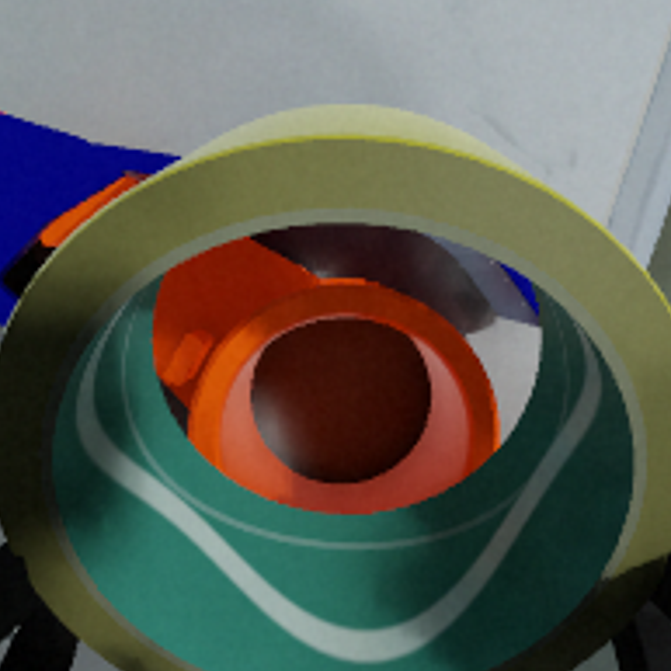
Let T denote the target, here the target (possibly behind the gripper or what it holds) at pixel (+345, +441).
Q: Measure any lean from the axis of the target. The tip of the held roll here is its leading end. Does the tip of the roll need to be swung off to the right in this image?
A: No.
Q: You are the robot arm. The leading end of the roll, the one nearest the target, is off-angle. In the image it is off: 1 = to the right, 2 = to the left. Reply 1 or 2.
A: 1
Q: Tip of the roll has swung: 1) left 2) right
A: 2
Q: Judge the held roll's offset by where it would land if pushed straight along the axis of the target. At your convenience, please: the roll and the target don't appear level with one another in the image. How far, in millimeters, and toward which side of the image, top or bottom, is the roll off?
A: Toward the top, 22.6 mm
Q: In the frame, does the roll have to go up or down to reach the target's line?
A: It has to go down in the frame.
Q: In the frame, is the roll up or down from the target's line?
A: It's up from the line in the frame.
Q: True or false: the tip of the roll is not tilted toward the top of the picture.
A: False
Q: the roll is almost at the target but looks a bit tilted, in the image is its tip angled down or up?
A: its tip is angled up.
